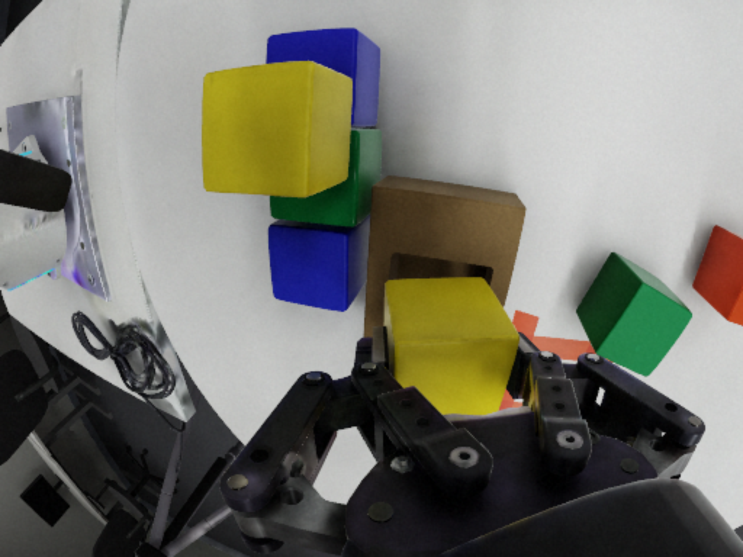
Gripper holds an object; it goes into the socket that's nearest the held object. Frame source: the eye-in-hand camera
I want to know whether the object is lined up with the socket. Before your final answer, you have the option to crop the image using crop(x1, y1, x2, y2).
crop(310, 210, 530, 430)
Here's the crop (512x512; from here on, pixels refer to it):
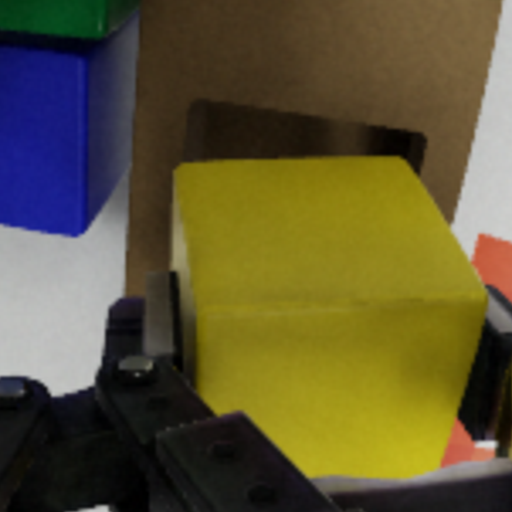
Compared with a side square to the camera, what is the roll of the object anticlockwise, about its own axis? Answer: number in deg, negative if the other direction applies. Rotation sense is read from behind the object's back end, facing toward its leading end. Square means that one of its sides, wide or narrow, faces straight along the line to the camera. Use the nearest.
-17
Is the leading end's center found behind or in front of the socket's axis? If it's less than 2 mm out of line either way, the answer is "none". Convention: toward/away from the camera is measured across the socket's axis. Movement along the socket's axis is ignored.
none
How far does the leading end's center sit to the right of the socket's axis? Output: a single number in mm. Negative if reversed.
0
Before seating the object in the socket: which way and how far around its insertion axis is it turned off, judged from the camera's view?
counterclockwise 4°
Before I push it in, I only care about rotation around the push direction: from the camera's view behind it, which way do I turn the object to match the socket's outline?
Clockwise
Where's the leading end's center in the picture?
(283, 253)
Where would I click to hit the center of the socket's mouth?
(291, 220)
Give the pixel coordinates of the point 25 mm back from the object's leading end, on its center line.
(302, 325)
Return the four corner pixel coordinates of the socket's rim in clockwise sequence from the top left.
(187, 95), (428, 134), (381, 330), (169, 292)
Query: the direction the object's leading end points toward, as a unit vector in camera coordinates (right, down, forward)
[-0.01, -0.47, 0.88]
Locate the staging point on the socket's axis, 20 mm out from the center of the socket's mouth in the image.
(282, 263)
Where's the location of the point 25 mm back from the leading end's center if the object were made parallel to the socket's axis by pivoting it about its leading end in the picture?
(269, 318)
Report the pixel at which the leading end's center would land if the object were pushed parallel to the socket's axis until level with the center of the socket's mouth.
(290, 222)
